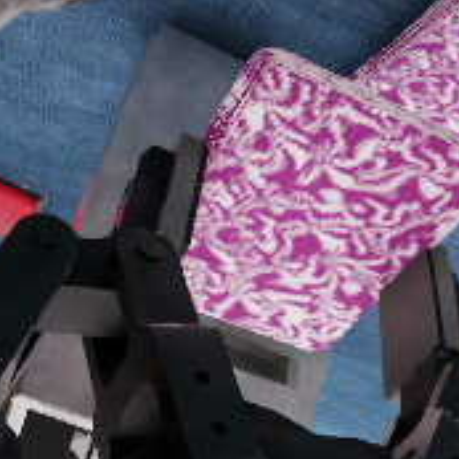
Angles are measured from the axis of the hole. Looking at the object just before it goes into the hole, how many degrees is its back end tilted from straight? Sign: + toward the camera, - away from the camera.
-10°
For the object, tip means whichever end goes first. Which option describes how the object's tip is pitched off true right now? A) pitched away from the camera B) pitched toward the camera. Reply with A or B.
B
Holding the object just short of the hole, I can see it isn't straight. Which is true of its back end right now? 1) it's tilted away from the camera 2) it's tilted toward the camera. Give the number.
1
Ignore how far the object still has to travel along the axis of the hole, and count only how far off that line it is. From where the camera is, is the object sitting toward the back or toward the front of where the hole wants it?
back
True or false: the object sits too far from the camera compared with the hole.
True
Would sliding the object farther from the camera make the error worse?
Yes
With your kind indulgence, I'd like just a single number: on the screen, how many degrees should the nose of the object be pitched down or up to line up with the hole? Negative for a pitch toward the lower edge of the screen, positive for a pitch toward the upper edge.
+15°
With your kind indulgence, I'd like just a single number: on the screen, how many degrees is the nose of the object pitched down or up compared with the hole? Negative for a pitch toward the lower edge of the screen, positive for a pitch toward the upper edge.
-15°
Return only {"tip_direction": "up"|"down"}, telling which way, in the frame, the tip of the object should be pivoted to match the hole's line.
{"tip_direction": "up"}
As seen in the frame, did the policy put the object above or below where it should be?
Above
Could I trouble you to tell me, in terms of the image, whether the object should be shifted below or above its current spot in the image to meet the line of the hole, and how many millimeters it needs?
Below, 3.6 mm
